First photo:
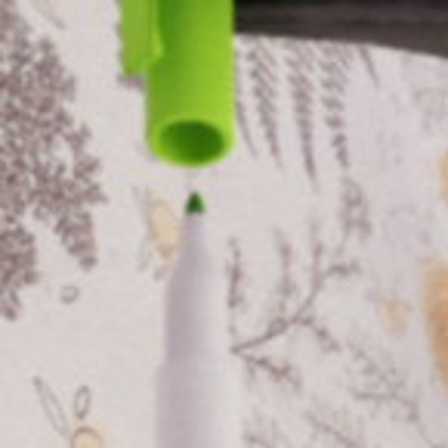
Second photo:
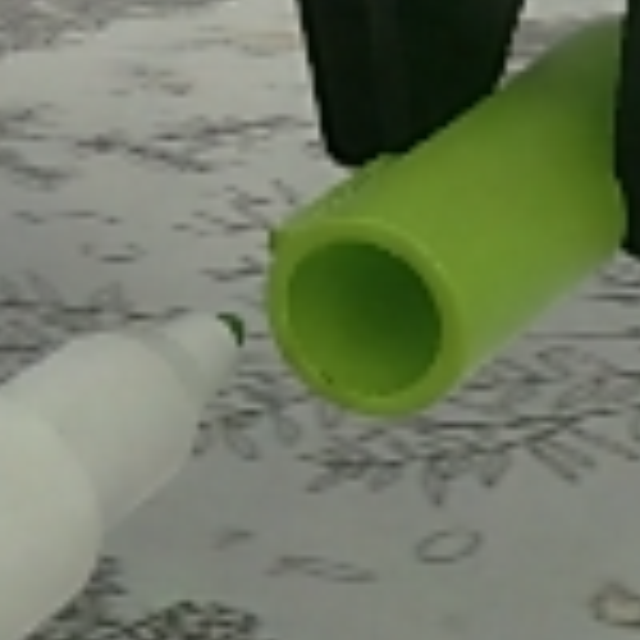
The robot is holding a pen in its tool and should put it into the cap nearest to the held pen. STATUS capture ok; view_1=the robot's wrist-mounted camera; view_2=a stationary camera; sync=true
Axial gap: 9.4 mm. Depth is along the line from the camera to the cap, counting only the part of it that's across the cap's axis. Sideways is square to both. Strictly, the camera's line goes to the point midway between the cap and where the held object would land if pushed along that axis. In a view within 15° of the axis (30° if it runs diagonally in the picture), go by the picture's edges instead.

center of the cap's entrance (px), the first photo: (189, 141)
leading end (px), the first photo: (194, 193)
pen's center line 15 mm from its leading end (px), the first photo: (196, 307)
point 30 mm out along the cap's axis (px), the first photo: (192, 363)
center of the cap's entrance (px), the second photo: (362, 317)
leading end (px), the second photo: (238, 322)
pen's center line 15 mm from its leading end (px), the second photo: (91, 429)
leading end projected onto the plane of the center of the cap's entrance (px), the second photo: (319, 265)
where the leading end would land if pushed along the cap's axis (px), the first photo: (193, 125)
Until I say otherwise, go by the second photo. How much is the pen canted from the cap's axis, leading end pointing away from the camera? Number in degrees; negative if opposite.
0
